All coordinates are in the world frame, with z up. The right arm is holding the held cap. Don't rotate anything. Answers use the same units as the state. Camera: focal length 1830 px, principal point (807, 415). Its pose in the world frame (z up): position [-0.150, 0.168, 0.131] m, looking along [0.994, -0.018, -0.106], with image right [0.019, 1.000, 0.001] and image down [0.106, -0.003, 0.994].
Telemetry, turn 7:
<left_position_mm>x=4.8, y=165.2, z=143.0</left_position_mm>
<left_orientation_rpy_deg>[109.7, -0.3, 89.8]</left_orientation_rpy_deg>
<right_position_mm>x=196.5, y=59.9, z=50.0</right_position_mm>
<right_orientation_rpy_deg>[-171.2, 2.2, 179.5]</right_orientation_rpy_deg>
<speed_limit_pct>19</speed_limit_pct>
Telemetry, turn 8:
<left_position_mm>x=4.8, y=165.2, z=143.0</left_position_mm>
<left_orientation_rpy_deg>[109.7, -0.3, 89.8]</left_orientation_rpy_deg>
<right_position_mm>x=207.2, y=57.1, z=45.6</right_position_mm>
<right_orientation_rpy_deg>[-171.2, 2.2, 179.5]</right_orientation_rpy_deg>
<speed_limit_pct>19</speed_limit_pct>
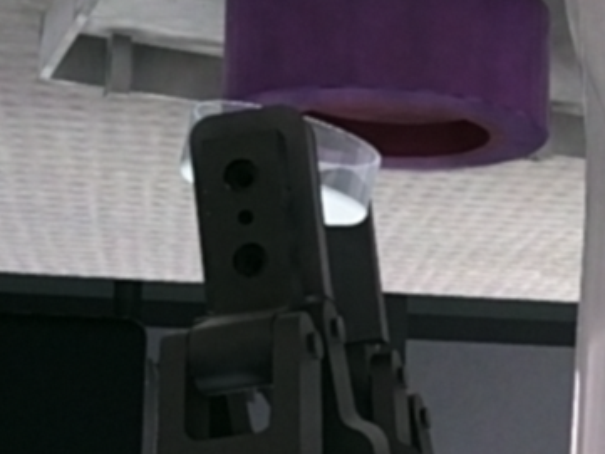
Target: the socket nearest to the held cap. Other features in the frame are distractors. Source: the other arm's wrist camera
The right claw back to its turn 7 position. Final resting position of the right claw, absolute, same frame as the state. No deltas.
x=196.5, y=59.9, z=50.0
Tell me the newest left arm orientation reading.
[109.7, -0.3, 89.8]
